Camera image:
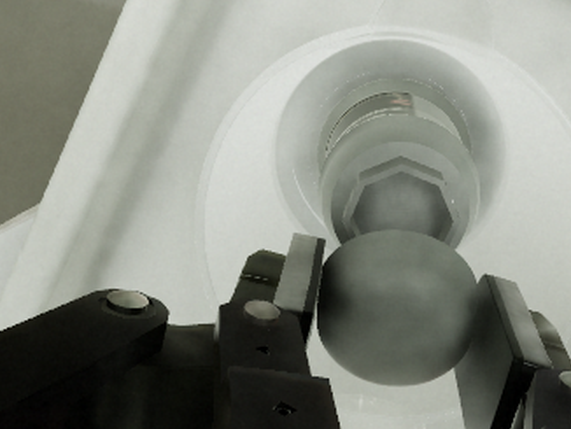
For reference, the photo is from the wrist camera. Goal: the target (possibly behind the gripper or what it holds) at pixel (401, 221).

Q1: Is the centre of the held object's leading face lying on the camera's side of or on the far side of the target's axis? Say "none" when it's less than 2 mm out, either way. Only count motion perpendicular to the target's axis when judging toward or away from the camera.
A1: Far side

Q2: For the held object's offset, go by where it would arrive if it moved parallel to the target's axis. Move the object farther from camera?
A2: No

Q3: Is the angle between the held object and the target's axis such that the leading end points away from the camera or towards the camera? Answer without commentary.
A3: Towards

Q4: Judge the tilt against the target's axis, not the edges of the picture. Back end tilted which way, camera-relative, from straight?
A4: Away from the camera.

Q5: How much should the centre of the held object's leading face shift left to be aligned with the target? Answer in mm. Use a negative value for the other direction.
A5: -2.2

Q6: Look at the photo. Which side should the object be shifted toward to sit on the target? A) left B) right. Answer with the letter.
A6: B

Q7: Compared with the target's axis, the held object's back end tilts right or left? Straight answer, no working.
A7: Left

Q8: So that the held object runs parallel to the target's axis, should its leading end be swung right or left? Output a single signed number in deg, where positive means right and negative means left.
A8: -6

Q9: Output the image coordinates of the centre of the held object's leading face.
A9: [396, 295]

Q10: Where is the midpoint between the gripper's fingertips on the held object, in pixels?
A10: [390, 303]

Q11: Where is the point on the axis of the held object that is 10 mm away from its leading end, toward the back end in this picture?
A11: [393, 331]

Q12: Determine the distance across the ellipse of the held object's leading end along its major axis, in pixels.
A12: 162 px

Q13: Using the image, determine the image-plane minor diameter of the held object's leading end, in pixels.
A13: 124 px

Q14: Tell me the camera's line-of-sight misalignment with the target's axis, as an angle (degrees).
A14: 17°

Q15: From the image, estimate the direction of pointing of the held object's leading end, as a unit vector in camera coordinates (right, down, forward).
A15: [0.10, -0.57, 0.82]

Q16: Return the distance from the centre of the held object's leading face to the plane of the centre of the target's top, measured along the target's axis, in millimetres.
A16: 21.7 mm

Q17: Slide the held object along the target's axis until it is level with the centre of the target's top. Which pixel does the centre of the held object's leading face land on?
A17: [394, 258]

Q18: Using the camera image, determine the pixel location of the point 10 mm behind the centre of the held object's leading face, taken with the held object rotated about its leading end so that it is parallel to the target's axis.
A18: [398, 316]
